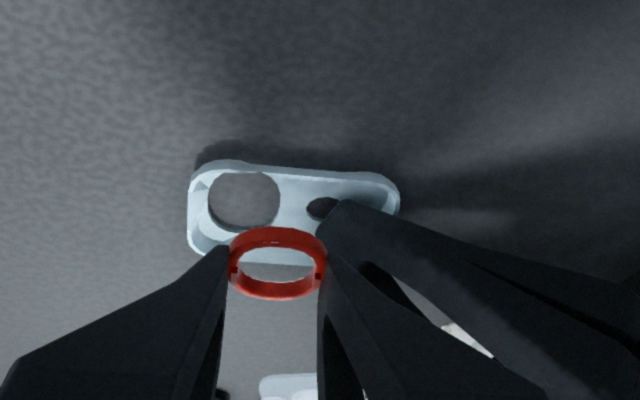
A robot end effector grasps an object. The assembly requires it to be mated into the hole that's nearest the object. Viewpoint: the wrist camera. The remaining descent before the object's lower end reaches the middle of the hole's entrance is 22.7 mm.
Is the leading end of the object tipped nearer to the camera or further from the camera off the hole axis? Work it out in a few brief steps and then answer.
If it were straight, the object would be seen about 53° from end-on
It's seen about 62° from end-on
Its back end leans 62 - 53 = 9° further from the camera, so its leading end points nearer to the camera
Answer: nearer
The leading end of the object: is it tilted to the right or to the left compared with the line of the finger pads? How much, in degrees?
0°
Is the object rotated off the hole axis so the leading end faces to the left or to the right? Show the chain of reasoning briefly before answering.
Leading end at [276, 257]
10 mm back along its center line: [274, 299]
If it were straight, that would be at [276, 295]
The difference has a component of 1.7 px to the left
At about 4.7 px/mm, that's 1.7 / 4.7 = 0.4 mm
Its back end leans asin(0.4 / 10) = 2° that way, so its leading end points to the right
Answer: right
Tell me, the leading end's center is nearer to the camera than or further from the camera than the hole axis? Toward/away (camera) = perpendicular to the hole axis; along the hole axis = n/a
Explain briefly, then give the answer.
Leading end at [276, 257], hole at [291, 221]
Gap along the axis ≈ 22.7 mm
Pushed straight in, it lands at [278, 182]
Its miss has a component of 38.9 px nearer to the camera
Scale that way ≈ 2.63 px/mm
Offset = 38.9 / 2.63 = 14.8 mm
Answer: nearer
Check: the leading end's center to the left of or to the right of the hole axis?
left
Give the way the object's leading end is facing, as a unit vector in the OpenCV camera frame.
[0.02, -0.84, 0.54]
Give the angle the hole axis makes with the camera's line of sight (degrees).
50°
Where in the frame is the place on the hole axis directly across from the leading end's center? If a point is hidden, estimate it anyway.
[291, 295]
